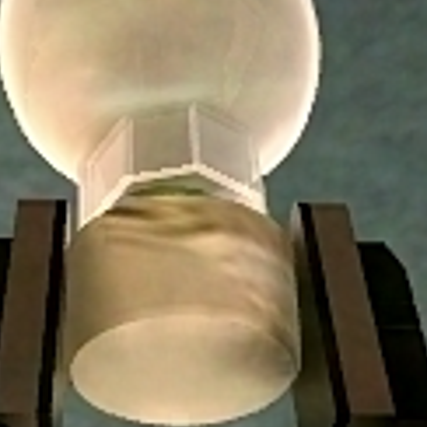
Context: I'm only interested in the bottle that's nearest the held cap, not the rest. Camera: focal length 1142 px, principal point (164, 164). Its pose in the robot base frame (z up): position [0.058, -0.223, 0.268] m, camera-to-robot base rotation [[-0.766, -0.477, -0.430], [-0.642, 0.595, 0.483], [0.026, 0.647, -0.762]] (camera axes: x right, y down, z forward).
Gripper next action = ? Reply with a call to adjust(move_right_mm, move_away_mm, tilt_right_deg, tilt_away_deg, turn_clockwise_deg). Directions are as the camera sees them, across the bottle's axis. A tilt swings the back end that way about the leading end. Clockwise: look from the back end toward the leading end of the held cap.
adjust(0.1, -2.9, 2, -10, 0)
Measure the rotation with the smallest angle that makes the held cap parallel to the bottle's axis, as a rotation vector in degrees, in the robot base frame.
[9, 6, 0]
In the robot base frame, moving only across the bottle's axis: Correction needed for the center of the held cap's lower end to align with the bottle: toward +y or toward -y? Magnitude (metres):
-y, 0.002 m
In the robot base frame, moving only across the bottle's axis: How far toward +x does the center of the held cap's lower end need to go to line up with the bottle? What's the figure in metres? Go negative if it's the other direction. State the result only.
0.002
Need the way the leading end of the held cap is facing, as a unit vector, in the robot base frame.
[0.10, -0.15, -0.98]
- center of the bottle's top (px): (179, 234)
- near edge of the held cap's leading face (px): (176, 194)
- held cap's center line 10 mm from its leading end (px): (181, 327)
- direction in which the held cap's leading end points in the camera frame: [-0.01, -0.77, 0.63]
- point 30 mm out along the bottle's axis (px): (188, 411)
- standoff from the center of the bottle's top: 0.003 m
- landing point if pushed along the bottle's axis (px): (179, 249)
